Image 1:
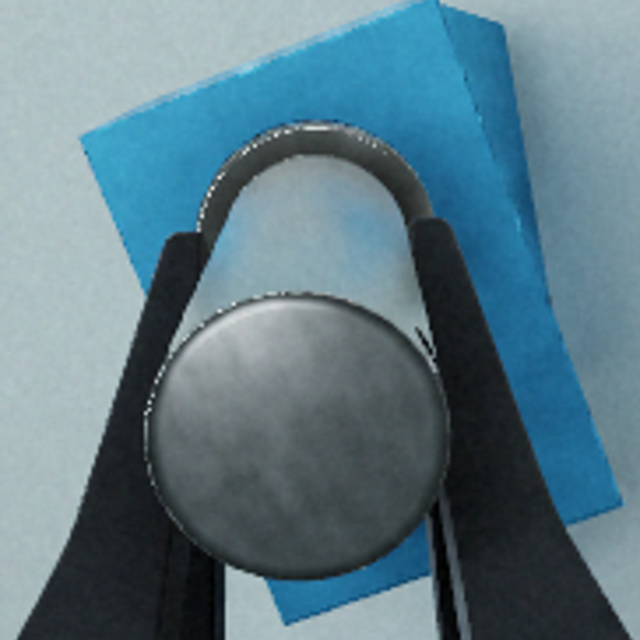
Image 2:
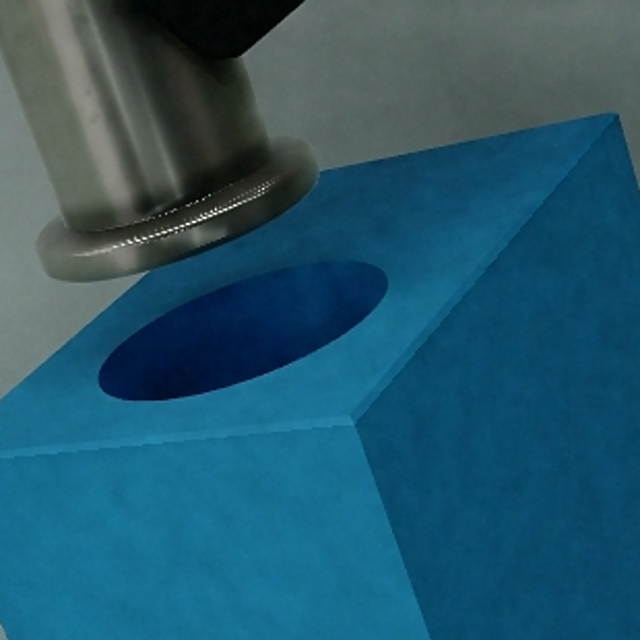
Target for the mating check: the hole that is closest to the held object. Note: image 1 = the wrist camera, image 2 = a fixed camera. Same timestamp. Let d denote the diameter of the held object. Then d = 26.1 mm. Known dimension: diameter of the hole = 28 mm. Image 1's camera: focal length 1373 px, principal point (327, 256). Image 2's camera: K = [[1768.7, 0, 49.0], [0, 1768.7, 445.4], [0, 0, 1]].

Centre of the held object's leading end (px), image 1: (316, 239)
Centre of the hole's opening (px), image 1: (316, 238)
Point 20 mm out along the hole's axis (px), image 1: (311, 272)
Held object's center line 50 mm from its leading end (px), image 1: (303, 374)
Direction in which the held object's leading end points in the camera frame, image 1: [0.01, -0.21, 0.98]
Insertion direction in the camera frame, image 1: [0.02, -0.19, 0.98]
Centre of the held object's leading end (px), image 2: (181, 224)
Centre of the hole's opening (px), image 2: (240, 327)
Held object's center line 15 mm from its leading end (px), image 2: (124, 65)
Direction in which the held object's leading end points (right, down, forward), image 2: [0.35, 0.88, 0.32]
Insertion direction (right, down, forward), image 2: [0.37, 0.87, 0.33]
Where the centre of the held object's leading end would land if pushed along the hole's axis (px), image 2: (223, 337)
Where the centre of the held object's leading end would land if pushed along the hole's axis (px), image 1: (318, 222)

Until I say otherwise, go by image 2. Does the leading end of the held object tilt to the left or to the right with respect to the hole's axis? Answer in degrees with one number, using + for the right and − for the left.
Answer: -1

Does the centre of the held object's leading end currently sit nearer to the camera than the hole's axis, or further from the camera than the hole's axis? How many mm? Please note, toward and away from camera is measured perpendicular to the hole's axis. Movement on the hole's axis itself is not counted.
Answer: Nearer, 0.8 mm

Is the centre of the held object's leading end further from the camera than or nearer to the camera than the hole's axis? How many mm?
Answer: Nearer, 0.8 mm

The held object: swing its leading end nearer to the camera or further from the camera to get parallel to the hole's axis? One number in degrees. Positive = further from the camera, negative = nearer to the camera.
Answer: 1

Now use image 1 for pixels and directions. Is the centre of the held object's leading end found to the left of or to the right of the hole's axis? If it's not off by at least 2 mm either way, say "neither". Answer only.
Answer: neither

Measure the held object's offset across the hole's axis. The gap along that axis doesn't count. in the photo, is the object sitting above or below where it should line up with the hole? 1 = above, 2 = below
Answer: 1

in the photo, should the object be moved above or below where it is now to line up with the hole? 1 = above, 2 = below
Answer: 2
